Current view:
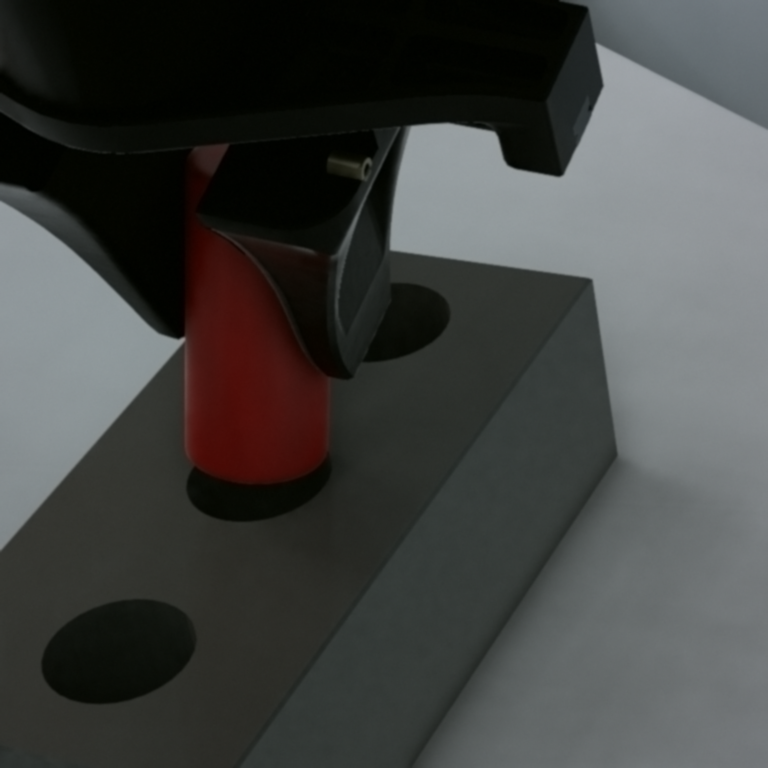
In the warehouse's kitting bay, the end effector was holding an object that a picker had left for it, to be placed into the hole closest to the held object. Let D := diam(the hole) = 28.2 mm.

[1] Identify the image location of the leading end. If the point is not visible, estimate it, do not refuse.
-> (256, 452)

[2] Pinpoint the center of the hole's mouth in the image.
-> (259, 475)

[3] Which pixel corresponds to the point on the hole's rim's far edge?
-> (249, 433)

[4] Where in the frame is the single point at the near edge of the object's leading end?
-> (266, 486)

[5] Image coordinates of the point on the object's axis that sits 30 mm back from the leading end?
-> (258, 309)

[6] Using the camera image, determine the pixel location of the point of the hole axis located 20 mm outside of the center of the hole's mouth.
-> (239, 390)

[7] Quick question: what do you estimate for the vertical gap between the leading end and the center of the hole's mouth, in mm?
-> 5 mm

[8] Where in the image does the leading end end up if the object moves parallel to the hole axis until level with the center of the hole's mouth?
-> (261, 475)

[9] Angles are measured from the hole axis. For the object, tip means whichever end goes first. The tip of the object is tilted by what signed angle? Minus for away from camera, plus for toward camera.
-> +6°

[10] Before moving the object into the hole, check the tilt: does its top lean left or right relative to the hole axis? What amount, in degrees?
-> Right, 12°
